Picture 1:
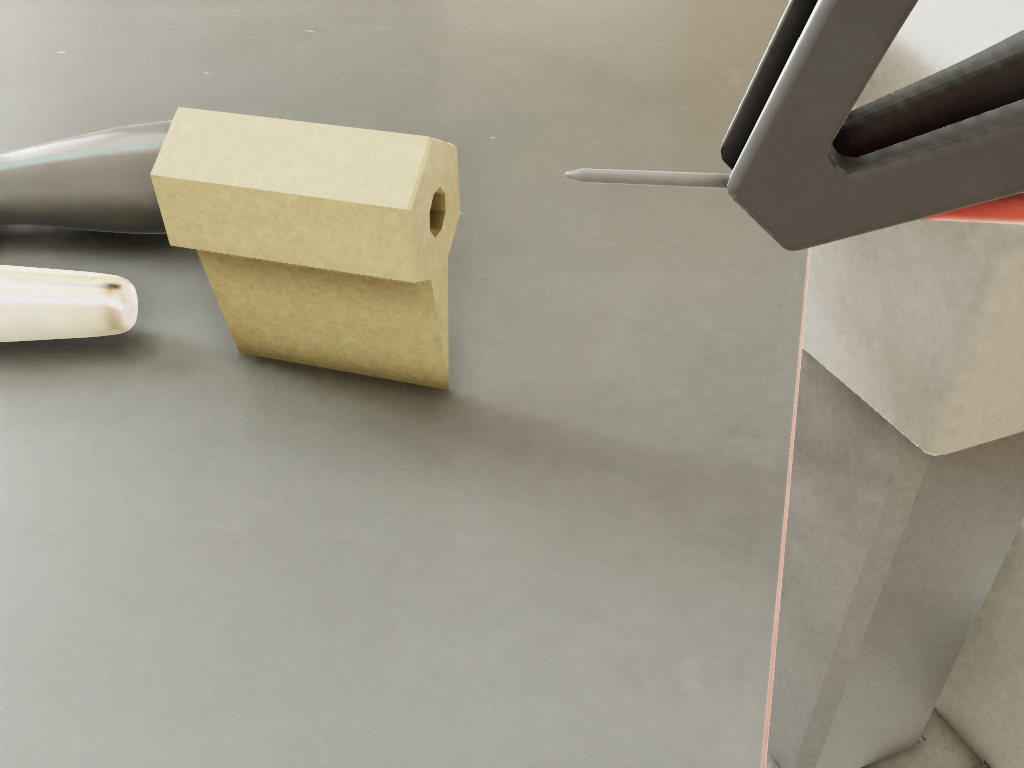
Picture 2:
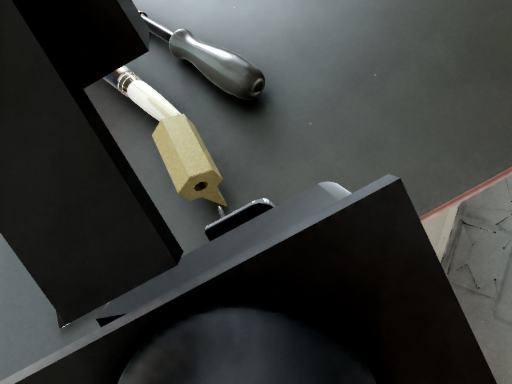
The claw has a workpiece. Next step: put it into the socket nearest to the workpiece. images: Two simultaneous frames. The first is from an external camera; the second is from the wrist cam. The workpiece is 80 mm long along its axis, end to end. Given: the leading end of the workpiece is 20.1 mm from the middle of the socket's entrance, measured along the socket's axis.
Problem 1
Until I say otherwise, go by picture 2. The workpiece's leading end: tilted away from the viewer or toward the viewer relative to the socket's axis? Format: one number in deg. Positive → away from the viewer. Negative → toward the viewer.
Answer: 5.4
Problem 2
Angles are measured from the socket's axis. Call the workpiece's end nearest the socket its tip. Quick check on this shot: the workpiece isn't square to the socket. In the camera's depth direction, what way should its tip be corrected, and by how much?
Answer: Toward the camera, 5.4°
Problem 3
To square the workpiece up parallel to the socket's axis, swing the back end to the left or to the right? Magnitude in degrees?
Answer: right, 2.3 degrees
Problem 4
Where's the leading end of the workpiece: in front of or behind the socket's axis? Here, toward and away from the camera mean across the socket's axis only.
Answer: in front
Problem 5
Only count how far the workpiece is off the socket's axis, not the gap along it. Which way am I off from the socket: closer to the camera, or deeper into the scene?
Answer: Closer to the camera.
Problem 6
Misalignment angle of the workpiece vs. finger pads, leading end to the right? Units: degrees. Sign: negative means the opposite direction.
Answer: -1.4
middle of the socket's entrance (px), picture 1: (437, 212)
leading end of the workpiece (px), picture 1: (565, 174)
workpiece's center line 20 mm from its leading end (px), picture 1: (690, 179)
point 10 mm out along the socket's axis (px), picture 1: (495, 220)
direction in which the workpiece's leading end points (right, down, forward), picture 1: [-0.96, -0.10, 0.28]
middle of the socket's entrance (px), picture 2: (201, 186)
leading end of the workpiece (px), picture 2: (218, 206)
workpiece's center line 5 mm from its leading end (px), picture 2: (222, 213)
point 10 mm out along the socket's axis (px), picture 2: (208, 200)
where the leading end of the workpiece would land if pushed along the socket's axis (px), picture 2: (203, 176)
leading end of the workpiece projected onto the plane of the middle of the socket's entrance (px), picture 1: (446, 160)
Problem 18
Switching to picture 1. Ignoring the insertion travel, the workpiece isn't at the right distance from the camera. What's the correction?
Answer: Bring it closer to the camera.
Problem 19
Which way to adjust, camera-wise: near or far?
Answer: Near.
